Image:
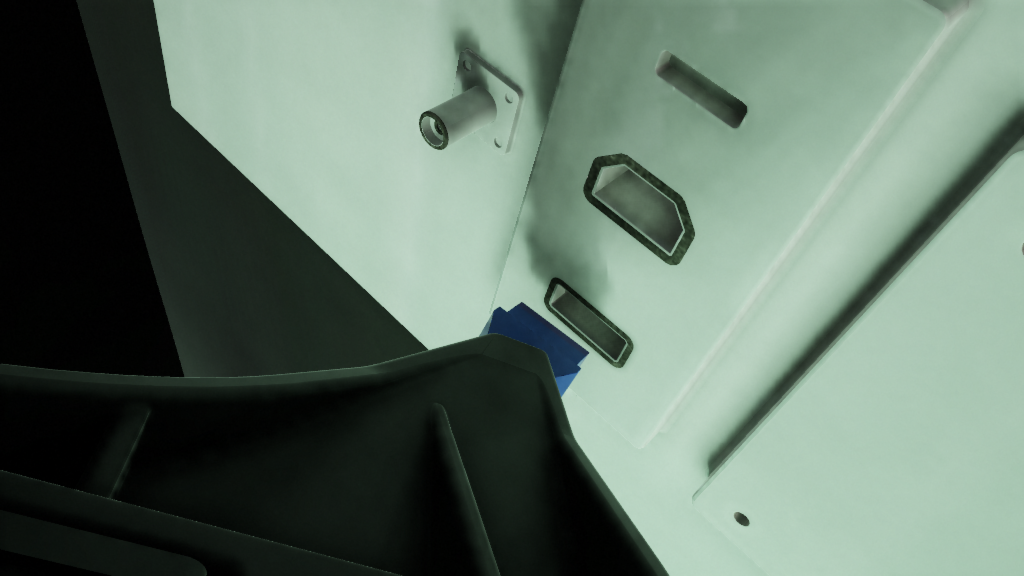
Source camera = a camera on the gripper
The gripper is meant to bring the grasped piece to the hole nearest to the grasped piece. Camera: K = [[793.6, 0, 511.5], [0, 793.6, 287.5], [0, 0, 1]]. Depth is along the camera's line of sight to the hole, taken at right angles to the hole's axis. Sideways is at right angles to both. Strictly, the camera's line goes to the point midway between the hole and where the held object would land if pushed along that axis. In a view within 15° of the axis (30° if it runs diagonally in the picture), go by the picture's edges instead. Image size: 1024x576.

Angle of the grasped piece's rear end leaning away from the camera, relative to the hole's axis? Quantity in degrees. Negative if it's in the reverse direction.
-24

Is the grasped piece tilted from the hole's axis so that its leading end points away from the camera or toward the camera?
Away

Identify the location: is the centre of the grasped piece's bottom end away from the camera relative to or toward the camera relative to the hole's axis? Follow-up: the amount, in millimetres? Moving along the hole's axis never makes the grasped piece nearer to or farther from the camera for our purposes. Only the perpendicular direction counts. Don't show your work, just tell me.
Away, 2.6 mm

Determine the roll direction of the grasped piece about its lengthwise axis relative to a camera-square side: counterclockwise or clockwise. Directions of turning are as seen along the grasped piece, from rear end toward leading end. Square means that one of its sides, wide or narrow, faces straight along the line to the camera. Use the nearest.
Counterclockwise

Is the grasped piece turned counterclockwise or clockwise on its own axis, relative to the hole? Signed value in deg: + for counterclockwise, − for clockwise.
-1

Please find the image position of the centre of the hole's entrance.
(586,322)

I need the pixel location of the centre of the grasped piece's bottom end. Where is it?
(548,337)

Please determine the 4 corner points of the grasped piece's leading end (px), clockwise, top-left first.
(521,301), (589,352), (574,374), (508,324)

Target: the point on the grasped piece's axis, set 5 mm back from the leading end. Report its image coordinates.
(538,346)

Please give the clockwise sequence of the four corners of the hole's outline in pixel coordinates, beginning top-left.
(558,285), (624,342), (615,360), (550,304)

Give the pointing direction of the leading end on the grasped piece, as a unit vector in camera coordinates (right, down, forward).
[0.45, -0.29, 0.84]

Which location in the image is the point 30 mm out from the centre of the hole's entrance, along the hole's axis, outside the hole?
(492,401)

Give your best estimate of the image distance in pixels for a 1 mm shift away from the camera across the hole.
2.7

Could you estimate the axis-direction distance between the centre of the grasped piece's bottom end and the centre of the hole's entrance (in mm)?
8.5 mm

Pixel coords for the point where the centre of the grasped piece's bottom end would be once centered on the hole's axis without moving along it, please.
(561,343)

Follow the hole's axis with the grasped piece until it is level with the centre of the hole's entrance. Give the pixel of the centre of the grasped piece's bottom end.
(572,317)

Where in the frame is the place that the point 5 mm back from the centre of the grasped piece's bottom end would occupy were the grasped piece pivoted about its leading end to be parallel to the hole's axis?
(532,350)
